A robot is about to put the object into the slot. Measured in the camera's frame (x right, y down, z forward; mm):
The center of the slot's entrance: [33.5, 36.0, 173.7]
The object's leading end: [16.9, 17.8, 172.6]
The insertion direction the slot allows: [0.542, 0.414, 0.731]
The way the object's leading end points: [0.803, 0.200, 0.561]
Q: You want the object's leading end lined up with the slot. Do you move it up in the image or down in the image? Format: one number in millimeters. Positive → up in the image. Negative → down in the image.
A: -15.3
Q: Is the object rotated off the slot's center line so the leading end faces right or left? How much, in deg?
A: 21 degrees right
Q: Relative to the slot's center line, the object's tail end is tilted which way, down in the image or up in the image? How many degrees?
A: 6 degrees down
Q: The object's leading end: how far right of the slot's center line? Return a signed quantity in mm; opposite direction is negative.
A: -8.6
